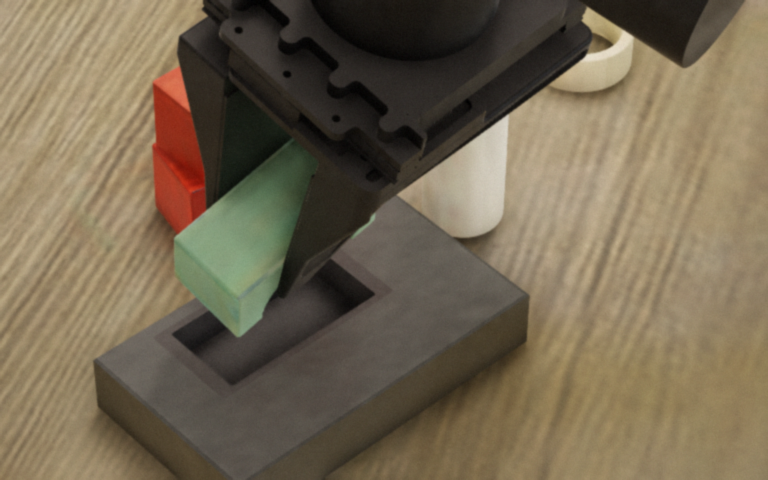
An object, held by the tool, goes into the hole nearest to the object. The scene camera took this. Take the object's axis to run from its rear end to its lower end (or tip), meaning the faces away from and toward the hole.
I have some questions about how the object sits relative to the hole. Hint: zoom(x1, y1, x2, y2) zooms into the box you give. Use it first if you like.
zoom(110, 90, 480, 460)
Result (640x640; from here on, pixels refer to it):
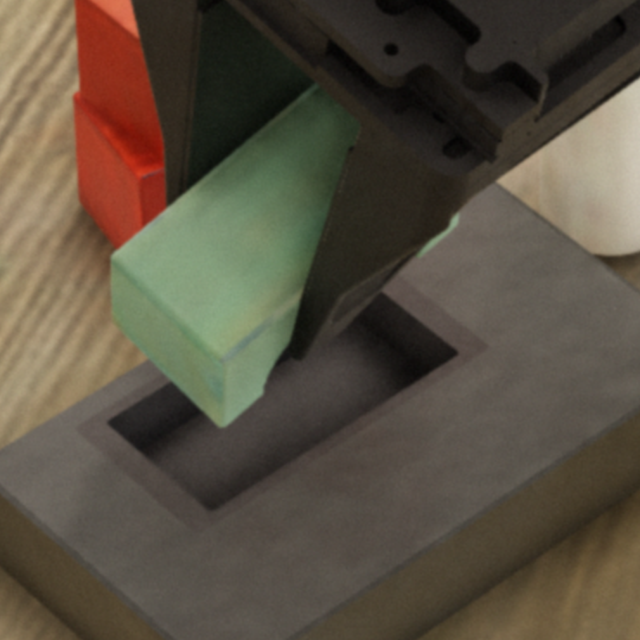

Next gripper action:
Tilt the object's rear end 21° away from the camera, pivoting on its lower end. Roll it 3° clockwise, as seen from its rear end. Move the object 1.0 mm left and 1.1 mm toward the camera. Then push it straight in.
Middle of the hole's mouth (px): [284, 387]
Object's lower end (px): [286, 273]
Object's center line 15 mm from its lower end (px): [287, 238]
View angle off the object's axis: 25°
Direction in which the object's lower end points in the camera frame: [-0.05, 0.42, 0.90]
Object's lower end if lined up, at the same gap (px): [280, 277]
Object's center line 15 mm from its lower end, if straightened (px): [284, 214]
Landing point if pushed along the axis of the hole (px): [289, 383]
